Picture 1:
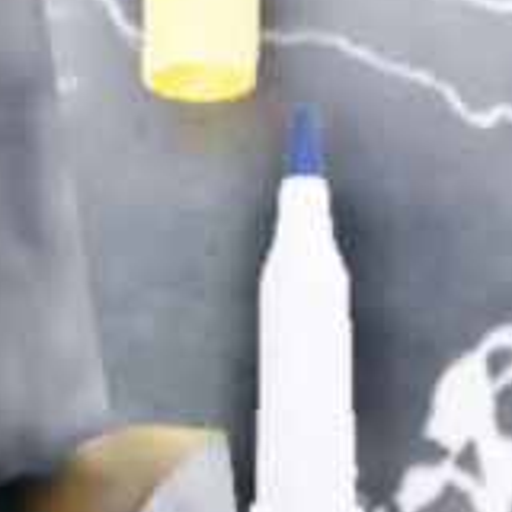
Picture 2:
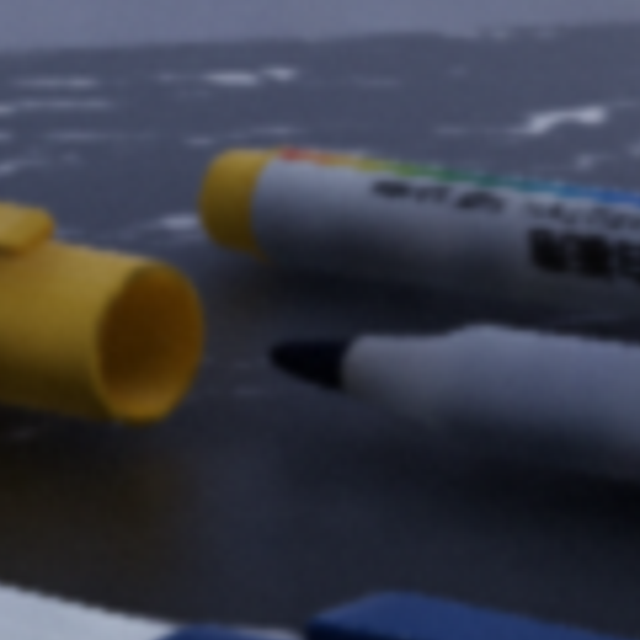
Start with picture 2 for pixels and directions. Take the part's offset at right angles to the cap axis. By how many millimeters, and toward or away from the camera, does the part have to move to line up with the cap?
10 mm toward the camera.

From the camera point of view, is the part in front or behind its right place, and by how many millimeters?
Behind, 10 mm
